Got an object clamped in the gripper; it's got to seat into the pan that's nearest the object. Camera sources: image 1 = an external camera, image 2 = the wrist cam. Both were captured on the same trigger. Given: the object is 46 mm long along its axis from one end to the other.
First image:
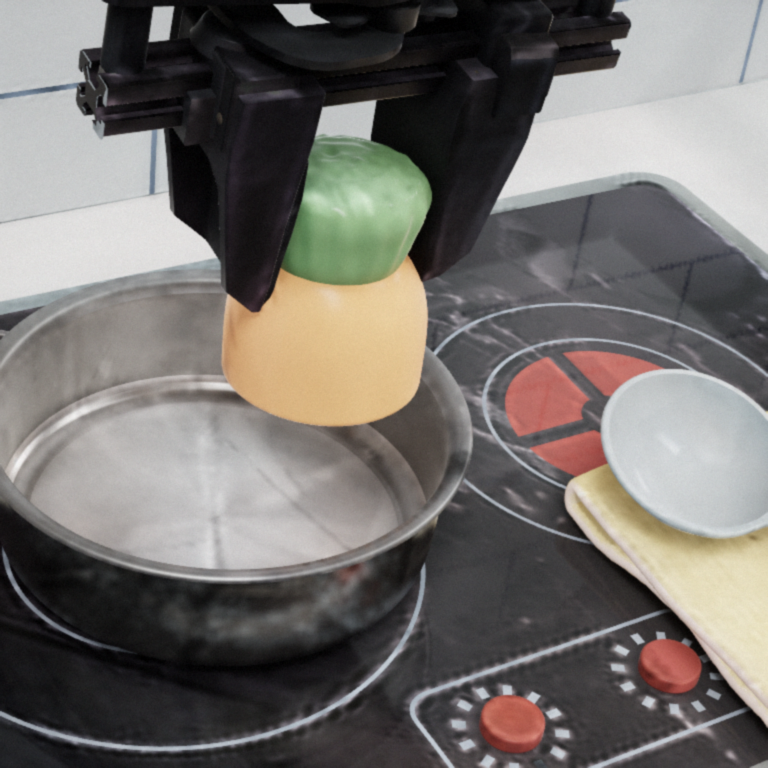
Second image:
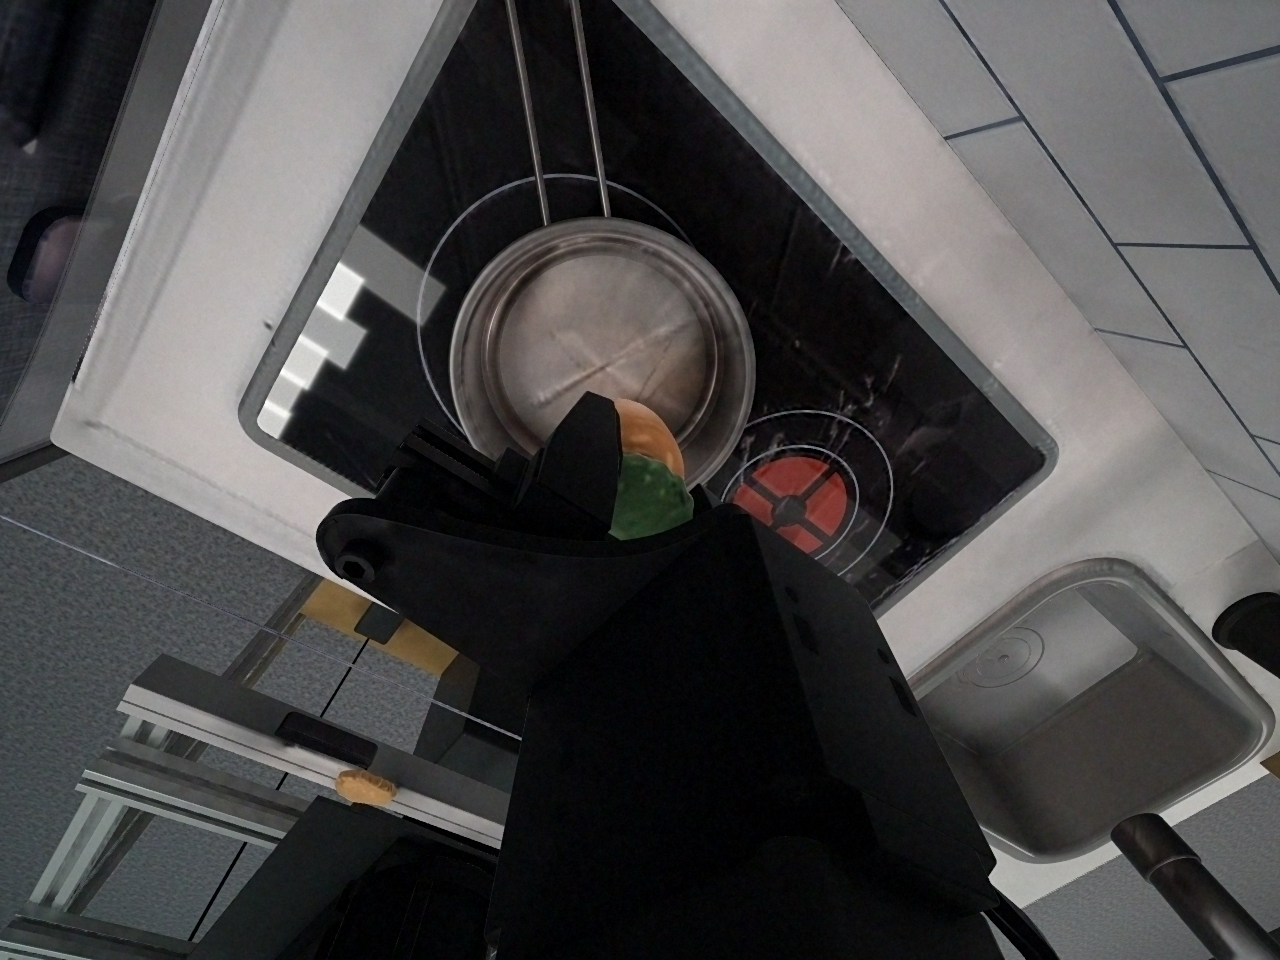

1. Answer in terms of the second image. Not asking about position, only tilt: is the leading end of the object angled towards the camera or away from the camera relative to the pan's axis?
away
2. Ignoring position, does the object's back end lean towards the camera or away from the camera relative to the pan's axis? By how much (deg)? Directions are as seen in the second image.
towards, 2°
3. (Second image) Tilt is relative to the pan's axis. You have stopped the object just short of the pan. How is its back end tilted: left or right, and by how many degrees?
Right, 4°
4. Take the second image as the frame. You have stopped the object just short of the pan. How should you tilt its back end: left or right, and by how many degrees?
Left, 4°
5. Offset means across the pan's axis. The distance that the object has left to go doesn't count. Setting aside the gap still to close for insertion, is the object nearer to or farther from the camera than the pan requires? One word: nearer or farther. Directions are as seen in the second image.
farther
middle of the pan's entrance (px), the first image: [223, 412]
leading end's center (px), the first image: [320, 372]
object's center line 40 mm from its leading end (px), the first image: [340, 181]
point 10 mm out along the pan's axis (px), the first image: [226, 371]
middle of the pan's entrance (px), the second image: [603, 388]
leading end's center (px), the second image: [615, 457]
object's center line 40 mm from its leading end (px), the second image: [630, 518]
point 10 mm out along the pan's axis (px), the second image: [603, 397]
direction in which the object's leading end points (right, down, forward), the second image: [-0.13, -0.40, 0.91]
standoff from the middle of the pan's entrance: 14.4 mm
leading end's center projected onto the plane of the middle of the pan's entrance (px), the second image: [614, 440]
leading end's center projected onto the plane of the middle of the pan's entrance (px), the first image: [313, 432]
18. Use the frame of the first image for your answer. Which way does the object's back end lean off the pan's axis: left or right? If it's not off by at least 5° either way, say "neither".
neither
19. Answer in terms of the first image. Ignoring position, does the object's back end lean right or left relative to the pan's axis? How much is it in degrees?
left, 1°
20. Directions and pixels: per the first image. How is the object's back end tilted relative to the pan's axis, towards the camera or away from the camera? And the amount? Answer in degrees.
away, 4°
